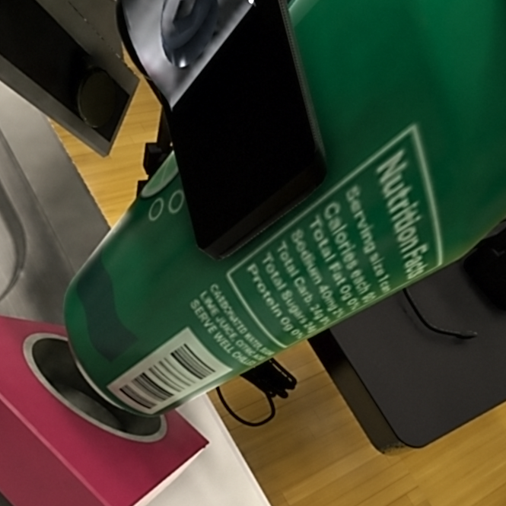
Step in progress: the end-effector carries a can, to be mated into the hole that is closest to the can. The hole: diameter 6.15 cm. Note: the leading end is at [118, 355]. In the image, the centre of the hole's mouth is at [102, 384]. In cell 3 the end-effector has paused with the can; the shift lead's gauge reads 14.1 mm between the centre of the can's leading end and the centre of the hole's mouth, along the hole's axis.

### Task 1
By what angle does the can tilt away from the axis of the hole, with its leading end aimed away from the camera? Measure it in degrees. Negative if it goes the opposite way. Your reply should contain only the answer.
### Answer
21

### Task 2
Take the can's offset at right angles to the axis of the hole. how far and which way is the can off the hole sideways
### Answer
1 mm left

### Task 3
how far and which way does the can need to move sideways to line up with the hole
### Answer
1 mm right

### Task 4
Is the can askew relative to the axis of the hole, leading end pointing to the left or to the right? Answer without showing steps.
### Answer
left

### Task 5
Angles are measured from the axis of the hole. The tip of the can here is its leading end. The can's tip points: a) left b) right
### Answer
a

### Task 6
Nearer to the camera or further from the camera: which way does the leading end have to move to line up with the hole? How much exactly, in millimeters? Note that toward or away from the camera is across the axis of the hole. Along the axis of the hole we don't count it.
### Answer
0 mm
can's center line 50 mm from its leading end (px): [227, 266]
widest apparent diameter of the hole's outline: 152 px
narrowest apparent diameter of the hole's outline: 57 px
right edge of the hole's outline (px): [161, 424]
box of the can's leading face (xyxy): [64, 297, 160, 413]
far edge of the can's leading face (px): [140, 330]
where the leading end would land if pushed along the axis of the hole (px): [100, 384]
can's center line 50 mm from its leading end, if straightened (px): [200, 222]
